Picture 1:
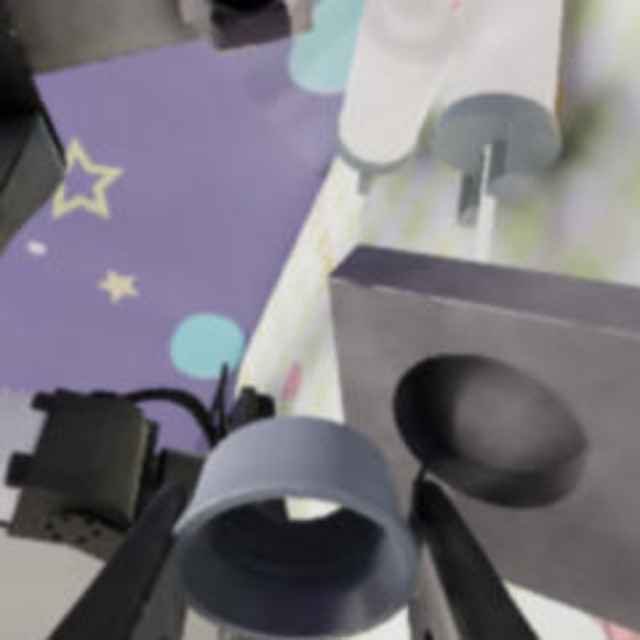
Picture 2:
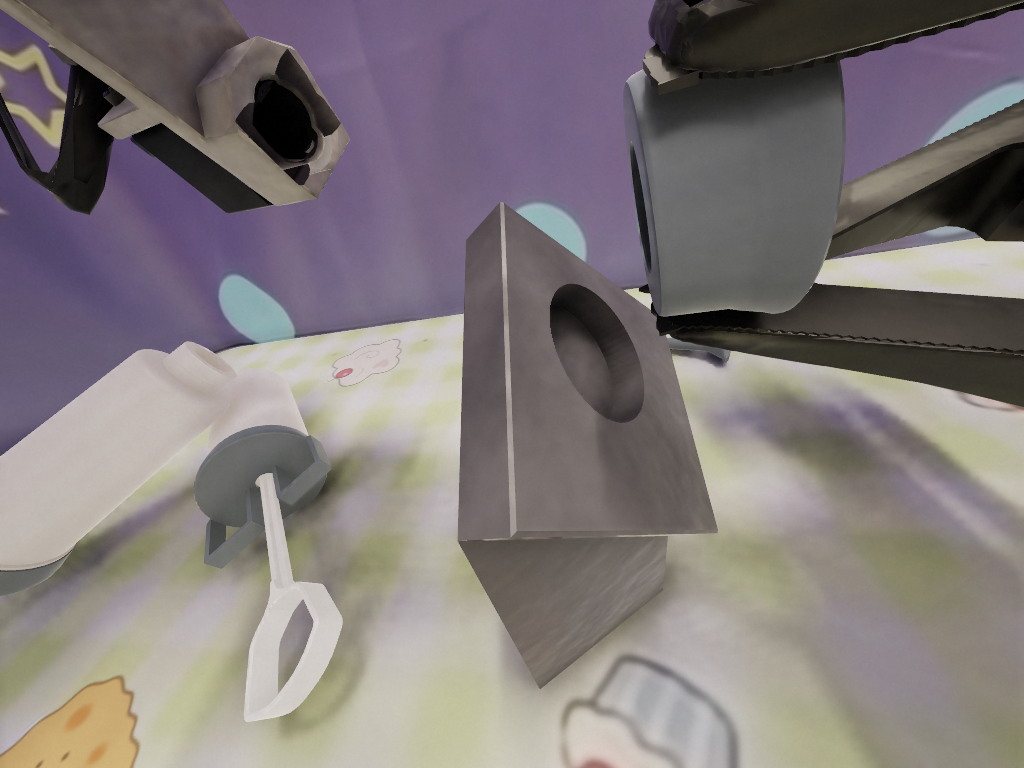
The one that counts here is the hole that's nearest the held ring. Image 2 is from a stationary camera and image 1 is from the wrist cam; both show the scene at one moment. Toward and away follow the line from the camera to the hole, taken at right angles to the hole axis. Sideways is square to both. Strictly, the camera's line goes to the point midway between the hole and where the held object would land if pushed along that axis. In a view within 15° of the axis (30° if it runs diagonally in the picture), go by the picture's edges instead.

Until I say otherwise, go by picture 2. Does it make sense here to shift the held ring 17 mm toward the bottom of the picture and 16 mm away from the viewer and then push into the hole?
No. Tilt the held ring's tail end 18.6 degrees toward the top of the picture and 20.0 degrees toward the viewer, pivoting on its leading end. Then make that move, and slide it straight in.
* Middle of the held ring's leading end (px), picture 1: (298, 482)
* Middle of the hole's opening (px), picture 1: (483, 434)
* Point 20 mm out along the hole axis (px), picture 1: (448, 524)
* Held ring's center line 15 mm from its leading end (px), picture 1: (293, 572)
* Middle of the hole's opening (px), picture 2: (601, 350)
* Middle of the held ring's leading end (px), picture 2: (640, 212)
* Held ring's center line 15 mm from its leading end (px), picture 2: (762, 173)
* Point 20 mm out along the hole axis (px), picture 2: (688, 307)
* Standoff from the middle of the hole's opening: 24 mm
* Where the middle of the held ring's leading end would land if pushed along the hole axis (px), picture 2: (526, 298)
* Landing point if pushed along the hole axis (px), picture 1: (361, 388)
